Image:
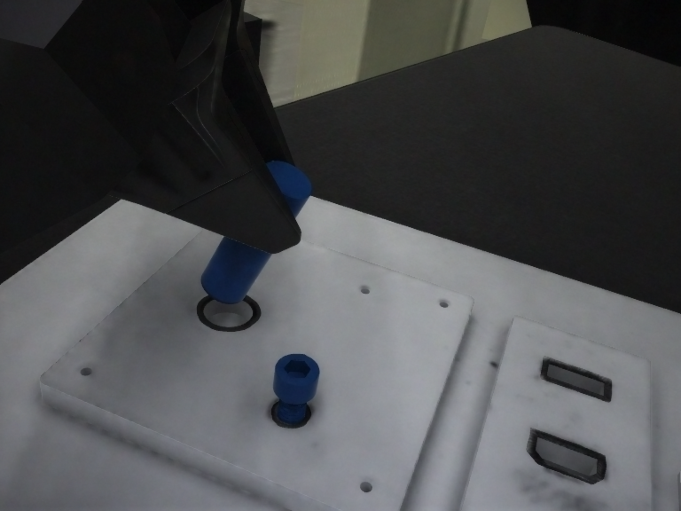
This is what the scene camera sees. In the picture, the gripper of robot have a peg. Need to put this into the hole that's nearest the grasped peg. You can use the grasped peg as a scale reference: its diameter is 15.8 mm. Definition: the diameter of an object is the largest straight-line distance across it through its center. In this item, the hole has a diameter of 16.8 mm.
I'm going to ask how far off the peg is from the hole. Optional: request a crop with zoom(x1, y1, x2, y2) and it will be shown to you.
zoom(20, 80, 320, 380)
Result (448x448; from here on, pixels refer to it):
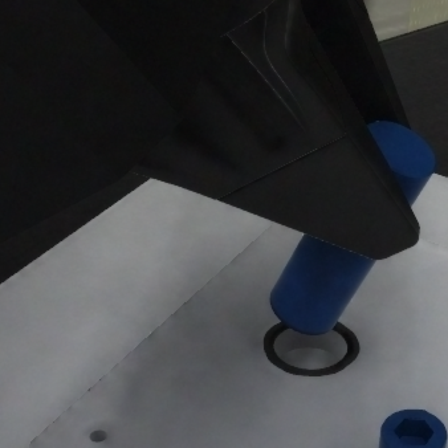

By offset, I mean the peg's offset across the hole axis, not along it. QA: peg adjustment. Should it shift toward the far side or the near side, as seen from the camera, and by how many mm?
Far side, 3 mm

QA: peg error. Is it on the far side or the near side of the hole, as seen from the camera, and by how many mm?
Near side, 3 mm

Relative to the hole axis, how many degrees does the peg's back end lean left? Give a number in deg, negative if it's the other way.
-20.4

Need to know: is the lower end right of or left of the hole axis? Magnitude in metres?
0.002 m left

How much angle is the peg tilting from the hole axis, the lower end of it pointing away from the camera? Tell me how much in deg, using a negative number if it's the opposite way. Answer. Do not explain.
8.0
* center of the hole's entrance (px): (310, 345)
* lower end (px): (302, 308)
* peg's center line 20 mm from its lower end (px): (339, 248)
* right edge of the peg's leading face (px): (335, 318)
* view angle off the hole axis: 50.0°
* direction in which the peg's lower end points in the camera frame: [-0.48, 0.66, 0.57]
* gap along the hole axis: 0.013 m
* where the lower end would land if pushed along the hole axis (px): (300, 353)
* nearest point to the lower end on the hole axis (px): (313, 300)
